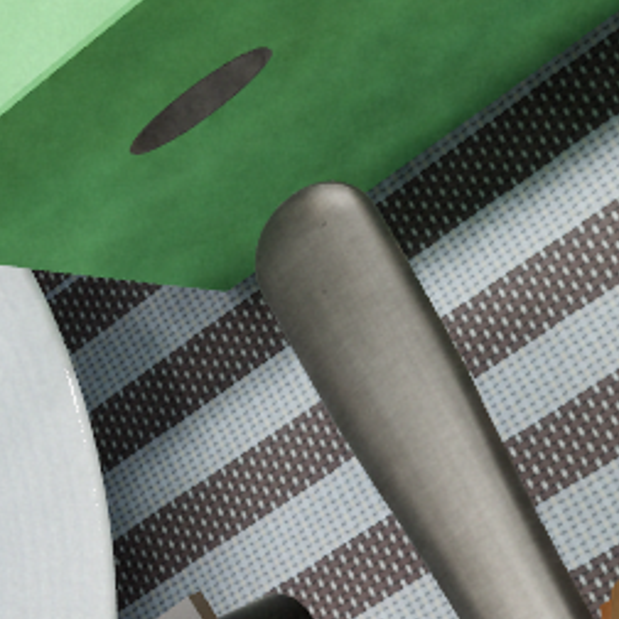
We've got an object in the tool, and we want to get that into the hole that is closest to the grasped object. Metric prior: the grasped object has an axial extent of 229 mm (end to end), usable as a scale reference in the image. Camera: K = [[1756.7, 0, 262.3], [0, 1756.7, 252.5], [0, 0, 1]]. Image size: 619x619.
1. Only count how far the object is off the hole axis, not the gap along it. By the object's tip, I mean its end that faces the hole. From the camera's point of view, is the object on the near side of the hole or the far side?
The far side.
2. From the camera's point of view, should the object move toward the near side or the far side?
Toward the near side.
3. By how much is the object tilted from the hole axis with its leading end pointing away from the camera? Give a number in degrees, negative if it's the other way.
8
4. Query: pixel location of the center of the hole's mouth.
[199, 102]
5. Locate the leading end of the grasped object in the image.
[290, 199]
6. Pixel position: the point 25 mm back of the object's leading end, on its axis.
[375, 353]
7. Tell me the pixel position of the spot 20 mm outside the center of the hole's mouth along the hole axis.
[266, 227]
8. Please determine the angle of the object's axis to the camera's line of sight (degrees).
62
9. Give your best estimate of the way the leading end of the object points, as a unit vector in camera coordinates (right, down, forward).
[-0.42, -0.79, 0.45]
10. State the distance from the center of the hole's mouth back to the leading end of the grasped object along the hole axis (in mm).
16.8
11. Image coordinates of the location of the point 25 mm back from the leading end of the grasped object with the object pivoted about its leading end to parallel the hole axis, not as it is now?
[378, 361]
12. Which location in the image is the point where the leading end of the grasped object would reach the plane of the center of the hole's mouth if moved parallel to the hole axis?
[234, 96]
